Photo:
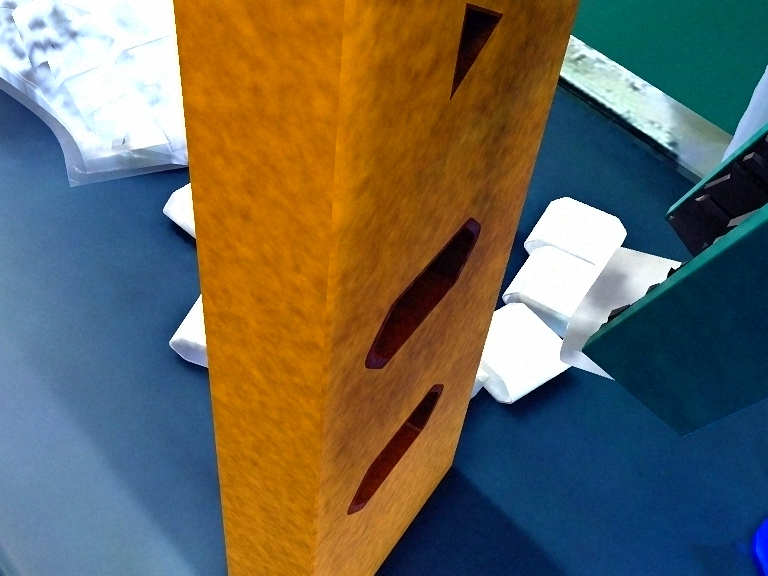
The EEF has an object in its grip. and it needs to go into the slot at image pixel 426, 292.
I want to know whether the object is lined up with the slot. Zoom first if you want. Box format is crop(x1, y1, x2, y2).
crop(250, 10, 700, 460)
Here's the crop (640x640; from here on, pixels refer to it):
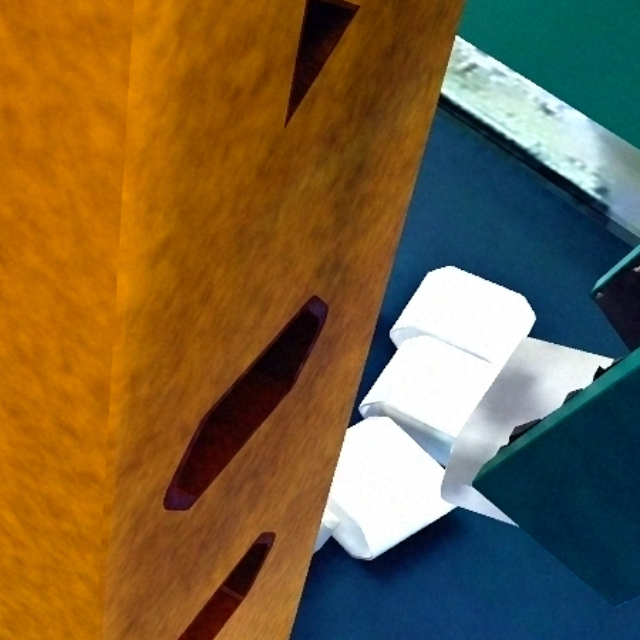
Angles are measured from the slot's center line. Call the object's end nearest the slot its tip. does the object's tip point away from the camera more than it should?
yes
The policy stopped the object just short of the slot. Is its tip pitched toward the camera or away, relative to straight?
Its tip is pitched away from the camera.
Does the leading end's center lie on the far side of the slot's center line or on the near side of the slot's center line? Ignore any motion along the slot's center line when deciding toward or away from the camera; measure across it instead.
far side
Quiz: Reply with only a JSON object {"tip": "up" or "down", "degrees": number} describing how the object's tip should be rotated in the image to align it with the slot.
{"tip": "up", "degrees": 9.9}
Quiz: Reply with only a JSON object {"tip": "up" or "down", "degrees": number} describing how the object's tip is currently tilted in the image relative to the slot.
{"tip": "down", "degrees": 9.9}
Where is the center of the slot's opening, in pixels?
(251, 401)
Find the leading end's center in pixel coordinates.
(488, 416)
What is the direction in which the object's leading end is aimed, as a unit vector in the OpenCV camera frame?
[-0.83, -0.27, 0.48]
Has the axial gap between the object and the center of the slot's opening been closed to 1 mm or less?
no
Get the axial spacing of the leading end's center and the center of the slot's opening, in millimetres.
28.5 mm
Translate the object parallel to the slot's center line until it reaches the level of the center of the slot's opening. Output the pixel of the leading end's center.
(321, 331)
